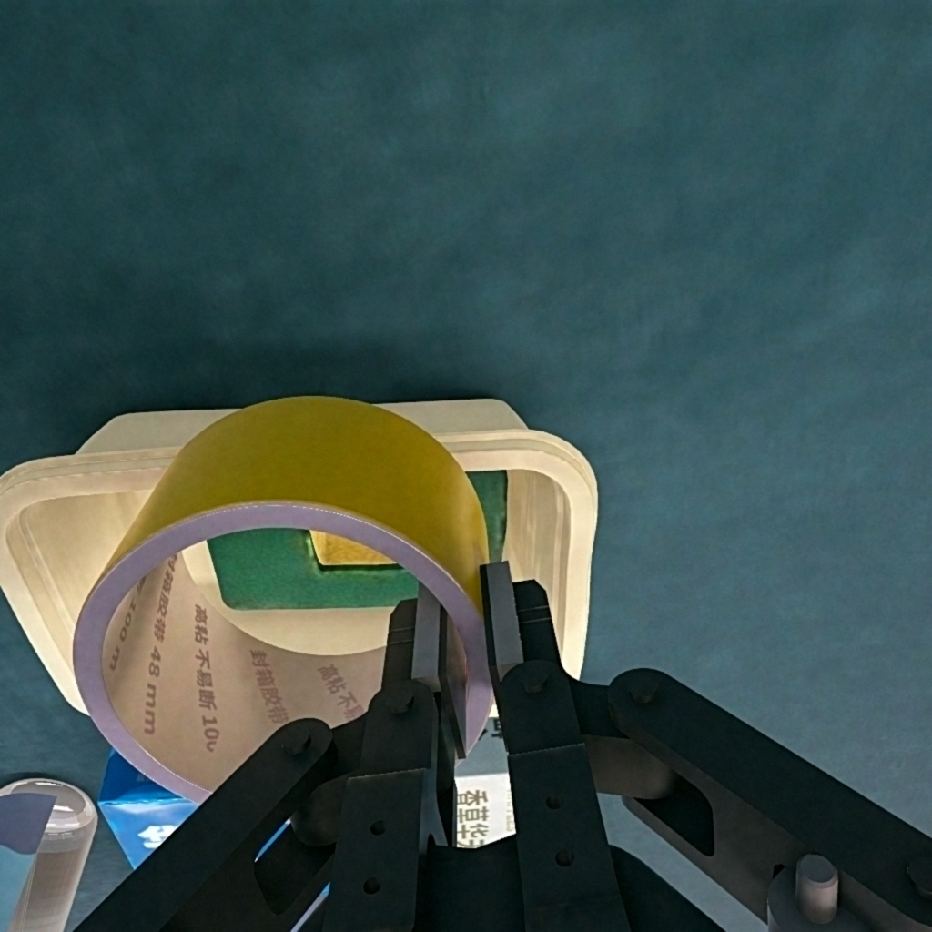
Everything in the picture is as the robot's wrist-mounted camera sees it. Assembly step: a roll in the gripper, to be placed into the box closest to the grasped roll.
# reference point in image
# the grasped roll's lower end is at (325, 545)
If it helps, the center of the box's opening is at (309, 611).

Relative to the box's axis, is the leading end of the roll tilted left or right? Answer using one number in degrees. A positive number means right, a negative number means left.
4
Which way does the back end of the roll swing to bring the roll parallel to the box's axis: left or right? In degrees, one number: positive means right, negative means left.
4
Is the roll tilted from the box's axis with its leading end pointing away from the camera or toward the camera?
away
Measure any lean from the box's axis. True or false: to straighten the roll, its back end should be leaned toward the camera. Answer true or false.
false
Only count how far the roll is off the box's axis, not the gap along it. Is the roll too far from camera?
No
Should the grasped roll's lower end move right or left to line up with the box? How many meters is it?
0.002 m left
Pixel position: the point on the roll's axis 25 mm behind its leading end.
(311, 602)
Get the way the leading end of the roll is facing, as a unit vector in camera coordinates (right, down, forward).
[-0.02, -0.47, 0.88]
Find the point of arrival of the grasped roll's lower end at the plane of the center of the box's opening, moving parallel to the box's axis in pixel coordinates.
(331, 499)
